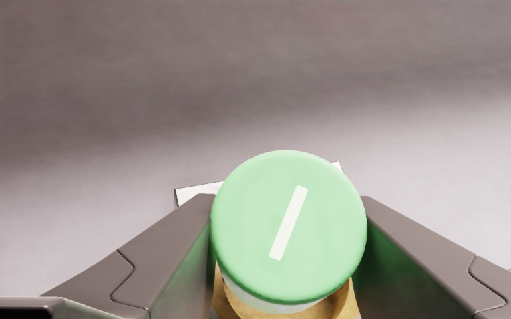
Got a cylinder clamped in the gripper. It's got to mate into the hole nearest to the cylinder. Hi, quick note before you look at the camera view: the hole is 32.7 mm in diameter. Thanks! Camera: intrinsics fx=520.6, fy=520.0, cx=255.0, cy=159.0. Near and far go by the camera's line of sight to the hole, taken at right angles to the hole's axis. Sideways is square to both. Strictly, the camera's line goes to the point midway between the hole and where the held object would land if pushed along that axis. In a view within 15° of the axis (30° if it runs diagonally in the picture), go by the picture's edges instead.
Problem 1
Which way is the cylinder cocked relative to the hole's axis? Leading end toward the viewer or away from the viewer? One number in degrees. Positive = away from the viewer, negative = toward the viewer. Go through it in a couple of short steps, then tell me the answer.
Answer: If it were straight, the cylinder would be seen about 23° from end-on
It's seen about 11° from end-on
Its back end leans 23 - 11 = 12° toward the viewer, so its leading end points away from the viewer
Answer: 12
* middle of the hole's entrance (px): x=286, y=273
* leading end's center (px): x=279, y=250
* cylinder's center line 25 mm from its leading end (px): x=287, y=226
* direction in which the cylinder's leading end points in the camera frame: [-0.02, 0.34, 0.94]
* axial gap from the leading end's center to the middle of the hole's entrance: 15.4 mm
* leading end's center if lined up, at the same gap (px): x=297, y=251
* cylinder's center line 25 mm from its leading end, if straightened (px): x=300, y=202
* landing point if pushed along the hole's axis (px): x=269, y=271
